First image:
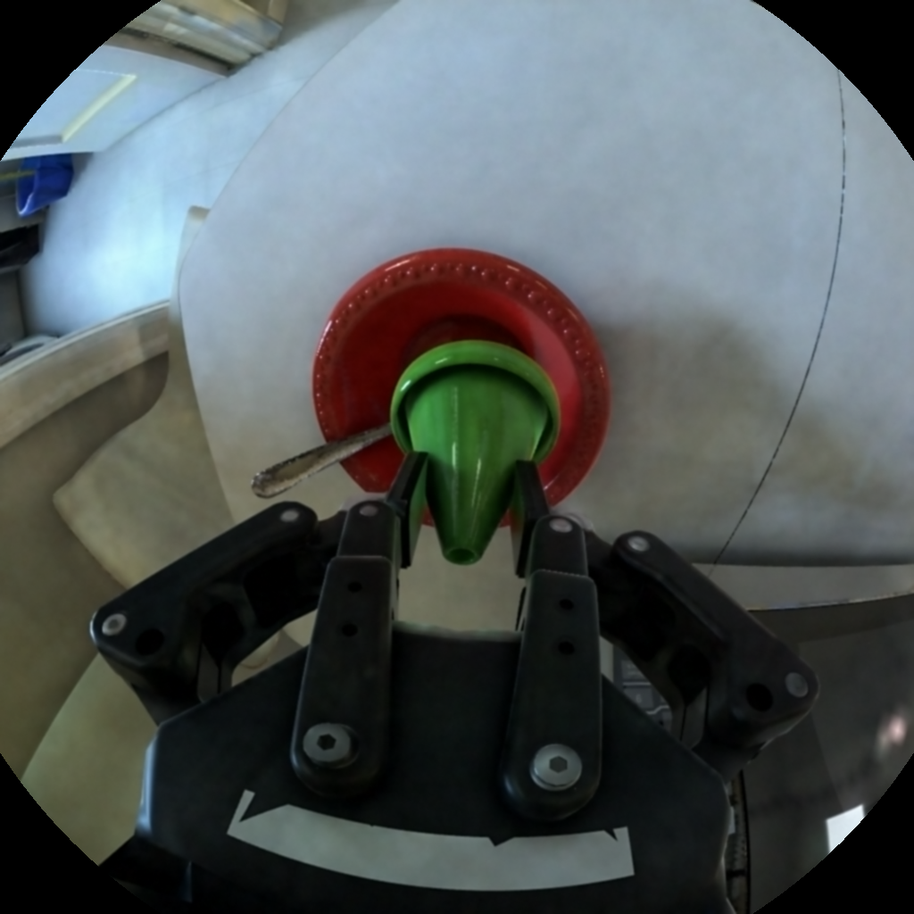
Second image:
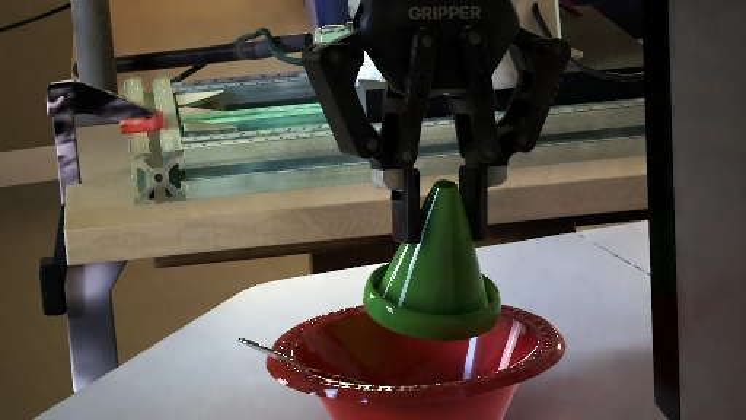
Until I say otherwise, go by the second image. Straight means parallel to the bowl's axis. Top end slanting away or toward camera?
toward

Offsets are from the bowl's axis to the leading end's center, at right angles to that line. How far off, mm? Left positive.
-9 mm

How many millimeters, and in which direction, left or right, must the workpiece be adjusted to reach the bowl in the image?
9 mm, left

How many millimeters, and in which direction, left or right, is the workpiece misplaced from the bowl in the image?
9 mm, right

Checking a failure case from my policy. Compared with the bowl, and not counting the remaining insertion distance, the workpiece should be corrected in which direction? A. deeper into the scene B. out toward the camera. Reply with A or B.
B

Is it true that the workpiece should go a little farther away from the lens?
No

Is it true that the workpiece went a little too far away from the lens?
Yes

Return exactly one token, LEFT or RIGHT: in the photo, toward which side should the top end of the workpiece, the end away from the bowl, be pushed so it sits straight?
LEFT

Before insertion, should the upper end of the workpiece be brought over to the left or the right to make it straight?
left
